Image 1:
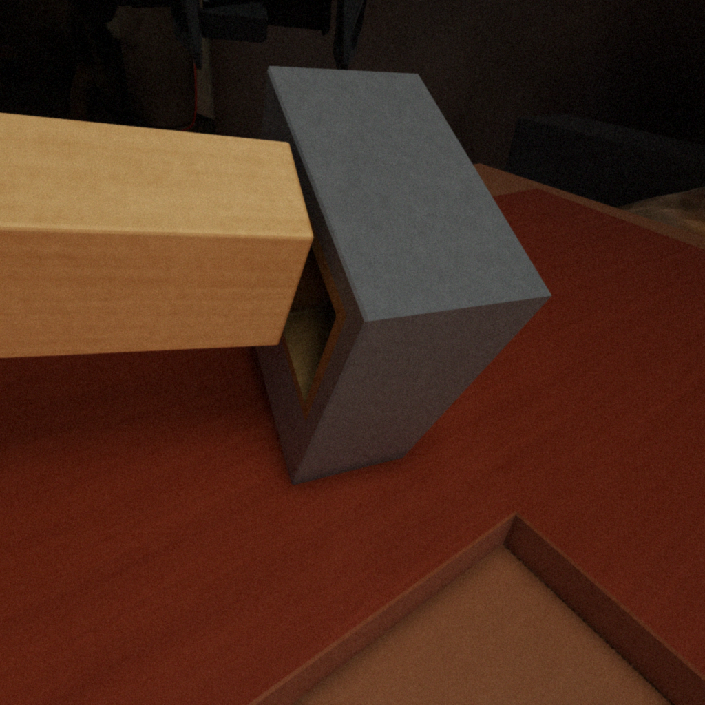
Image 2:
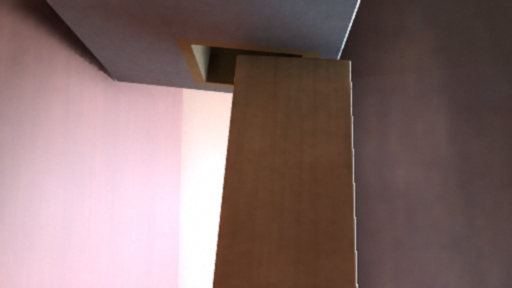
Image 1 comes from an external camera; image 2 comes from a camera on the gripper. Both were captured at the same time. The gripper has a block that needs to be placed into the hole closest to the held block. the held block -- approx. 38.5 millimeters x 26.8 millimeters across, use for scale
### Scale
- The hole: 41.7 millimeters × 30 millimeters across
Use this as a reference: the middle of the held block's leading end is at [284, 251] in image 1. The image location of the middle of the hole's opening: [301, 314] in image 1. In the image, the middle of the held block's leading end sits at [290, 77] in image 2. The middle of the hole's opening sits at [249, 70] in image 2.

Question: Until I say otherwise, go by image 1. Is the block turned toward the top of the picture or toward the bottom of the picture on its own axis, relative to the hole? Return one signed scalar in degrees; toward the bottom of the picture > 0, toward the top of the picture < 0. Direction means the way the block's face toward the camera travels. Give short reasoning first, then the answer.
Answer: Across its leading end, its midline runs from [274, 209] to [294, 299]
Matched to the hole, that would run from [274, 209] to [294, 299]
So it's rolled about 0°
Answer: 0
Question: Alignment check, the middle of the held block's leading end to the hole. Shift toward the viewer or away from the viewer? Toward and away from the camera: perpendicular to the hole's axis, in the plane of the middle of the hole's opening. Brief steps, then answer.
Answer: Image 1: leading end at [284, 251], hole at [301, 314]
Image 2: leading end at [290, 77], hole at [249, 70]
Let g be the gap along the axis, d the offset away from image 1's camera, and s the offset downward in image 1
s ≈ -15.3 mm
In image 1 it looks 2.1 mm out along the axis: 0.96 g + 0.27 d + 0.02 s = 2.1
In image 2 it looks 15.4 mm across the axis (right is positive): -0.87 d - 0.5 s = 15.4
Solving: g = 5.0 mm, d = -8.9 mm
Answer: away
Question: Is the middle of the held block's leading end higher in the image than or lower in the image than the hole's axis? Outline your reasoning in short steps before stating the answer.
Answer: Leading end at [284, 251], hole at [301, 314]
Gap along the axis ≈ 5.0 mm
Pushed straight in, it lands at [304, 250]
Its miss has a component of 64.0 px toward the top of the picture
Scale that way ≈ 4.18 px/mm
Offset = 64.0 / 4.18 = 15.3 mm
Answer: higher
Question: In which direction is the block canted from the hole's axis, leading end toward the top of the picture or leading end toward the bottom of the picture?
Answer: down
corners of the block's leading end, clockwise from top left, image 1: [290, 141], [315, 237], [279, 346], [262, 262]
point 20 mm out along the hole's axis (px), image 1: [221, 325]
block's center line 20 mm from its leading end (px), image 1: [192, 249]
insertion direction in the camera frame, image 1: [0.92, -0.15, 0.36]
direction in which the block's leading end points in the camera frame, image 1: [0.93, -0.05, 0.37]
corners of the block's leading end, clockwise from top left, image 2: [236, 53], [350, 59], [335, 97], [241, 92]
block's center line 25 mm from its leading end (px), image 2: [288, 139]
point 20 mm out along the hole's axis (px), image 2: [242, 116]
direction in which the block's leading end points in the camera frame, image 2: [0.07, -0.93, 0.36]
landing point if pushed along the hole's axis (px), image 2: [291, 65]
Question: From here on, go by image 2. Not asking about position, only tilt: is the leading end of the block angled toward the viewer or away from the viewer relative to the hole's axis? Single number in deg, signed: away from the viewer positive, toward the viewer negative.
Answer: 5
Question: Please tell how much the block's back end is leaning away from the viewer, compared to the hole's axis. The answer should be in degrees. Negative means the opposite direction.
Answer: -5
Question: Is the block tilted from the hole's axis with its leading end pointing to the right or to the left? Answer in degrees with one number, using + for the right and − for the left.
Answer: -3
